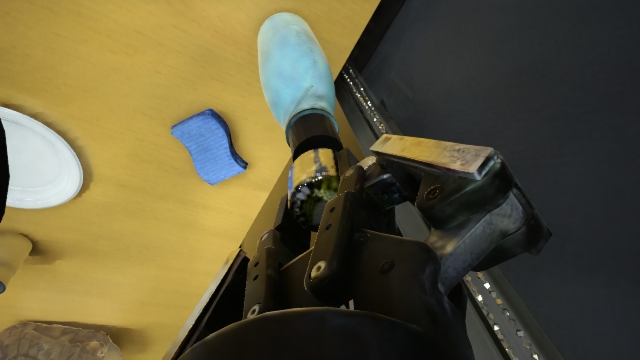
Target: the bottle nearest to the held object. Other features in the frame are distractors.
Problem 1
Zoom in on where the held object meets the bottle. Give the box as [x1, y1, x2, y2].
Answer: [250, 90, 380, 220]
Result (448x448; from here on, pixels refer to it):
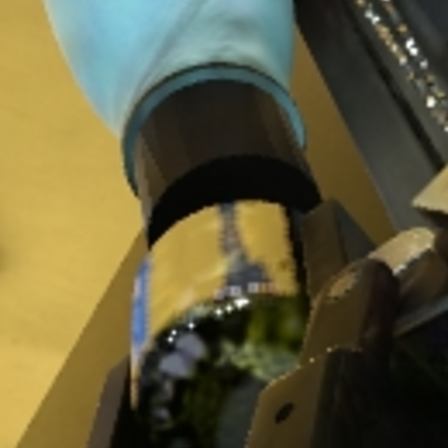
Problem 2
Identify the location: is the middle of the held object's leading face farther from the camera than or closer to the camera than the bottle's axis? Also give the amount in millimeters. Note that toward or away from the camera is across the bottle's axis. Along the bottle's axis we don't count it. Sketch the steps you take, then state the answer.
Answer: Leading end at [245, 299], bottle at [237, 233]
Gap along the axis ≈ 14.1 mm
Pushed straight on, it lands at [232, 252]
Its miss has a component of 16.6 px farther from the camera
Scale that way ≈ 4.36 px/mm
Offset = 16.6 / 4.36 = 3.8 mm
So: 3.8 mm farther
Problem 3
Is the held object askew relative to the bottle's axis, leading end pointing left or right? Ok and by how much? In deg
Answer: 4° right
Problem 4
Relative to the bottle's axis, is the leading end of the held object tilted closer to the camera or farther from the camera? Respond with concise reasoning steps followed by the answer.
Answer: If it were straight, the held object would be seen about 40° from end-on
It's seen about 33° from end-on
Its back end leans 40 - 33 = 7° closer to the camera, so its leading end points farther from the camera
So: Farther
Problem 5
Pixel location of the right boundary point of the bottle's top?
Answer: [327, 208]
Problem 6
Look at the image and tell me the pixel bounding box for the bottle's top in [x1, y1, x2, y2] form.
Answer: [145, 153, 327, 305]
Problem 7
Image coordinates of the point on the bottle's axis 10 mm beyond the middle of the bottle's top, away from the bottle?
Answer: [247, 265]
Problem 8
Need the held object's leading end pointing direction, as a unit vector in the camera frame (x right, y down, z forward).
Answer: [-0.07, -0.54, 0.84]
